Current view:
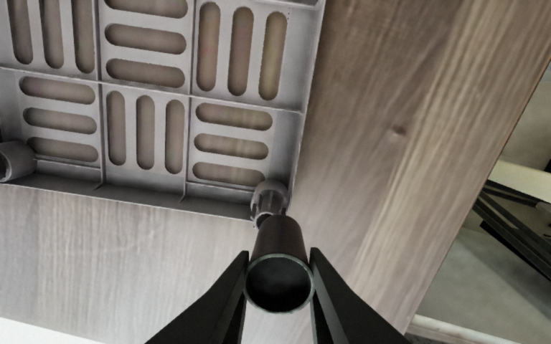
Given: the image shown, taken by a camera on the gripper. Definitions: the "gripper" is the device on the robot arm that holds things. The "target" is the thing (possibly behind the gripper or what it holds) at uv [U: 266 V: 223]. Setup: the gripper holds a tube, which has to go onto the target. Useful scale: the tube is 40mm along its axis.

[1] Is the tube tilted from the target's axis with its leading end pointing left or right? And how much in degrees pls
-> 0°
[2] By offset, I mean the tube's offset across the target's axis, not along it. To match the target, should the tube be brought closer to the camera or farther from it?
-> Closer
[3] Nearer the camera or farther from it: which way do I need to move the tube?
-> Nearer the camera.
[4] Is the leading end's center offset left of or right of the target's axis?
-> right
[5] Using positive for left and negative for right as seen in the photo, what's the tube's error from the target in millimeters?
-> -8 mm
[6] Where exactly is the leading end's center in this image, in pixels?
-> x=280, y=232
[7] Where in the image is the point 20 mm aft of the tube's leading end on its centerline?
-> x=279, y=255
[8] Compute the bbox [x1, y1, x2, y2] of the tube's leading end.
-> [258, 213, 301, 251]
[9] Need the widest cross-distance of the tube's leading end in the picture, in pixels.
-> 43
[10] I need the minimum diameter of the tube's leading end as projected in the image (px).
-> 38
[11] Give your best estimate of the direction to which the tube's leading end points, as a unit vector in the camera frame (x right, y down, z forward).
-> [0.03, -0.27, 0.96]
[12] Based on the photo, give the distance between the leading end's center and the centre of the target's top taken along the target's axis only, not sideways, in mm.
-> 5
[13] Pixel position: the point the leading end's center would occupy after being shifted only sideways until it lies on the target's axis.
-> x=265, y=227
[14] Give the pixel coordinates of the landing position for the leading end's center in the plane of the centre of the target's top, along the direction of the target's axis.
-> x=280, y=228
